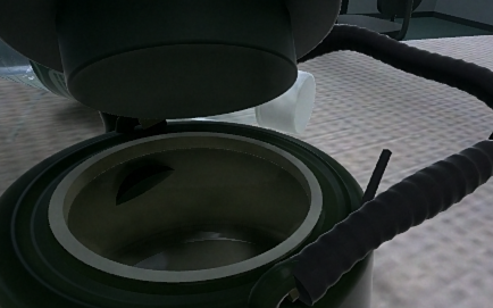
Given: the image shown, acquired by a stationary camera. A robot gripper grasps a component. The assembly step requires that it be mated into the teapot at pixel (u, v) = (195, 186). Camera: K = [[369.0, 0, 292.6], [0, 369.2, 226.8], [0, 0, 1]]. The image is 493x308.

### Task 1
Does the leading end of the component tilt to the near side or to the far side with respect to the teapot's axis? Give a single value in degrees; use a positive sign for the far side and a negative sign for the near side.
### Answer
-37

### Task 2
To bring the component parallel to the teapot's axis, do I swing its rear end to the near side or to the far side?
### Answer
Near side

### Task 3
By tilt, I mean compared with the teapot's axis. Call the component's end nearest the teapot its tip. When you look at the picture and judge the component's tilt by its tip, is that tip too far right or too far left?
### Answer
The tip is too far right.

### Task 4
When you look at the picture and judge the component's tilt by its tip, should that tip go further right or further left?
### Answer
The tip should go further left.
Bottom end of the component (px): (191, 91)
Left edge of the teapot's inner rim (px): (64, 194)
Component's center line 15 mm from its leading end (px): (179, 12)
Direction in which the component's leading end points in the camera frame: [0.14, 0.99, 0.07]
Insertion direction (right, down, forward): [-0.08, 0.78, 0.62]
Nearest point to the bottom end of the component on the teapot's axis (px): (186, 91)
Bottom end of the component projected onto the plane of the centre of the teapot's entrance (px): (199, 186)
